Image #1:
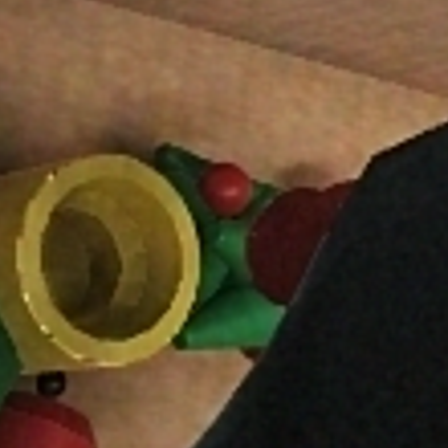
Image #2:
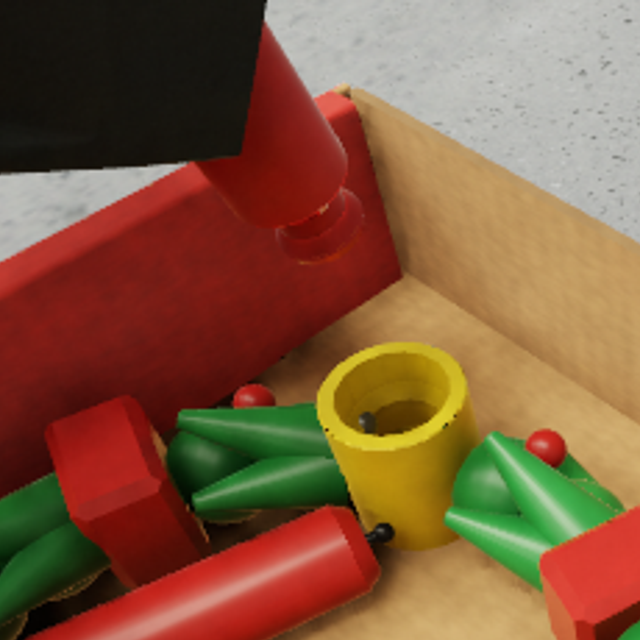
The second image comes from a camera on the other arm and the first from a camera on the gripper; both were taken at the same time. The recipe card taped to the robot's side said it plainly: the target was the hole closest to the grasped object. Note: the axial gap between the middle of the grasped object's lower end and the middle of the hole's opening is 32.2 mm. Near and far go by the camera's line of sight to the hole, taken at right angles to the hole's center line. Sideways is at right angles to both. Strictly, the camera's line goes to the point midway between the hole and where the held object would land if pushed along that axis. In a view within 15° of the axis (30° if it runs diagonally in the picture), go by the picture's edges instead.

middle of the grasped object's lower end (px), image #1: (289, 245)
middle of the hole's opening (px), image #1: (113, 257)
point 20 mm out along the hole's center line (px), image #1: (220, 240)
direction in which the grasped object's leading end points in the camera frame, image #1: [-0.70, -0.09, 0.71]
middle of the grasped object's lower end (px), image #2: (326, 233)
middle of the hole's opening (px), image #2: (392, 392)
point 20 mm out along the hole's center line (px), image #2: (360, 297)
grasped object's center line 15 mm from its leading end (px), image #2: (268, 150)
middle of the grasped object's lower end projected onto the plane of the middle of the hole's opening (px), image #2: (382, 397)
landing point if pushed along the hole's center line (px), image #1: (110, 272)
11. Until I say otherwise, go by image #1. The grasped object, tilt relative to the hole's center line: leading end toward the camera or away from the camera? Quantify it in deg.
away, 5°
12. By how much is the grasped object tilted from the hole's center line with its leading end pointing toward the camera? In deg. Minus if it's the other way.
-5
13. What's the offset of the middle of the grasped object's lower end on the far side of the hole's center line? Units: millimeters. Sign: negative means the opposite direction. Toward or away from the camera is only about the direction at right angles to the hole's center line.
-0.7
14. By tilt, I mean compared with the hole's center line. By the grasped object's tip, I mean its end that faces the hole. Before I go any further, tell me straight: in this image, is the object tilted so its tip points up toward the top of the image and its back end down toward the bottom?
Yes
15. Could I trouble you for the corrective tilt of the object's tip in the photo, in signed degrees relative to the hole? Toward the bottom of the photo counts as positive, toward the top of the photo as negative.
+13°
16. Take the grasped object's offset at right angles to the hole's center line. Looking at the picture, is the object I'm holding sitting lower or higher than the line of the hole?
lower
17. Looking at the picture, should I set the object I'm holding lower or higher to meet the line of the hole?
higher
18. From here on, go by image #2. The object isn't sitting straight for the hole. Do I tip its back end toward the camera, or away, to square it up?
Away
